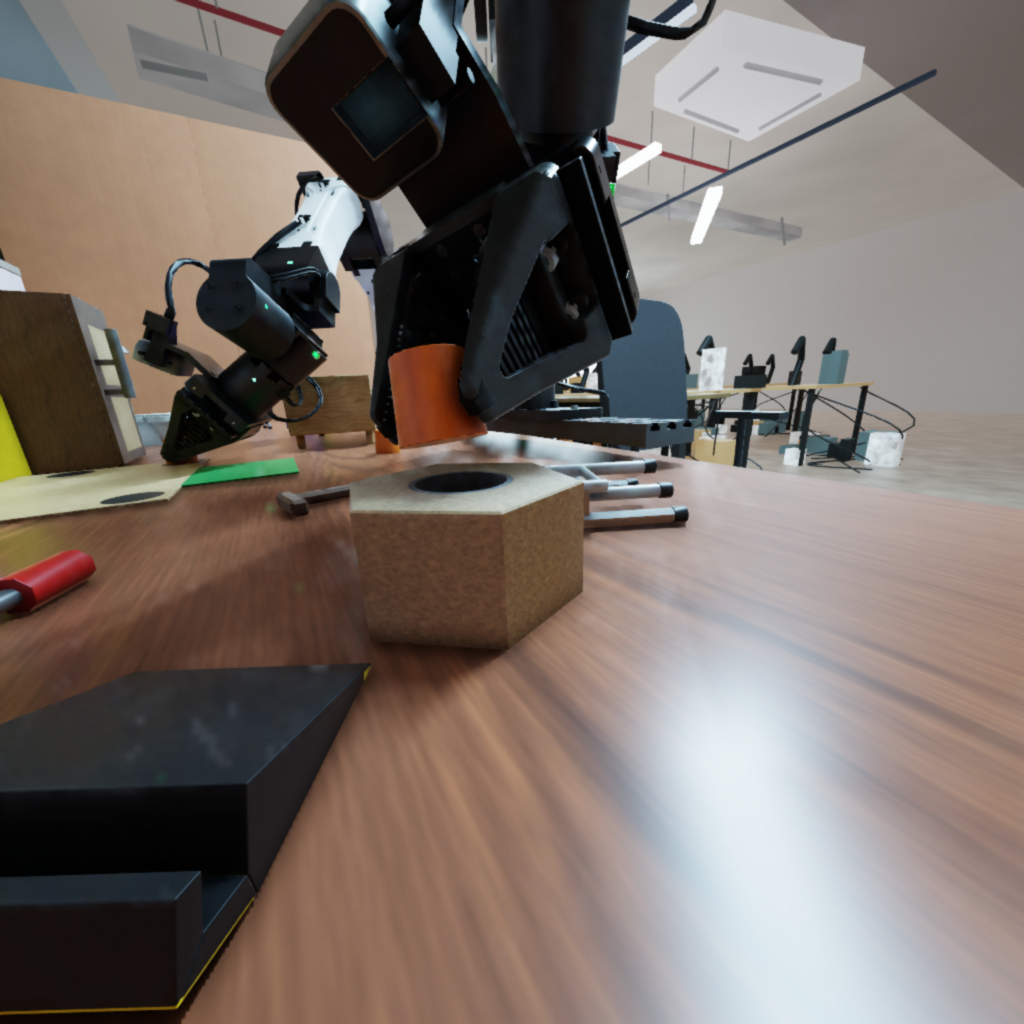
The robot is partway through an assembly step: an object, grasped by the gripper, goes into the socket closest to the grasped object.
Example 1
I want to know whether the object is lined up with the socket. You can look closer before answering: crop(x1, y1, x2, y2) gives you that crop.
crop(320, 320, 540, 540)
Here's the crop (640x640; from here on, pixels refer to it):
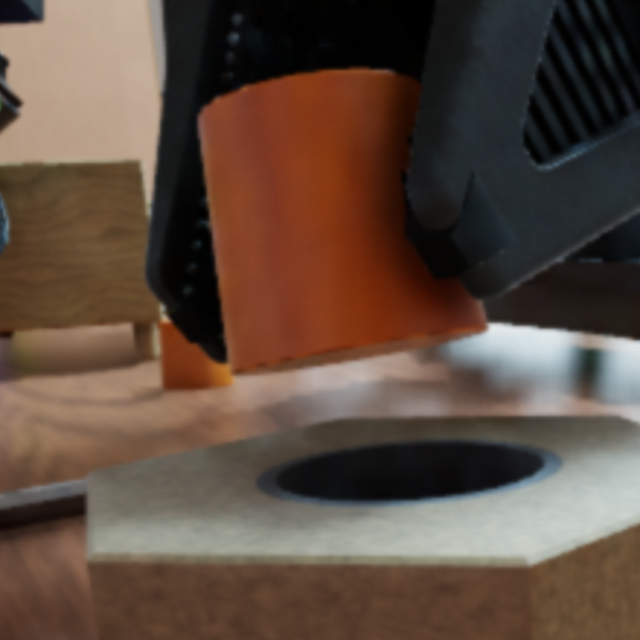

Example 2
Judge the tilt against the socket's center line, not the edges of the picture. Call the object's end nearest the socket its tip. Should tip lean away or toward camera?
away

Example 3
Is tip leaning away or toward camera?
toward

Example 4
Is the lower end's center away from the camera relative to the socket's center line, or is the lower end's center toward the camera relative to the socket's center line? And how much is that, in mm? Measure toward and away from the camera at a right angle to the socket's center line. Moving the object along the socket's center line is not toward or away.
away, 3.7 mm

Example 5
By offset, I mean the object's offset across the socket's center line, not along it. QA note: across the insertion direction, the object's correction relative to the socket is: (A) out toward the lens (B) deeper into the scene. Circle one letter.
A

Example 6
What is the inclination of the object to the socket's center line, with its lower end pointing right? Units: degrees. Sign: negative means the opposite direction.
7

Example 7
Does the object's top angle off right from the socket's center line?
no

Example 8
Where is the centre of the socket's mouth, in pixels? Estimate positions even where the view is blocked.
(410, 469)

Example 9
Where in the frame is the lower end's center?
(361, 353)

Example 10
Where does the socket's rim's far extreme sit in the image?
(406, 444)

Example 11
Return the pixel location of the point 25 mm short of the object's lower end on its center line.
(317, 131)

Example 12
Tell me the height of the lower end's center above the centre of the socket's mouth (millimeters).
13.2 mm

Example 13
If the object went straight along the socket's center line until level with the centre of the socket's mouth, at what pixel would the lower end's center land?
(371, 465)

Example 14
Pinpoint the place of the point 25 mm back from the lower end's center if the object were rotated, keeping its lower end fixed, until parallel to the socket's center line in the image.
(342, 123)

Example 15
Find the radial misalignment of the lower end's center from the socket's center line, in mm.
5.8 mm
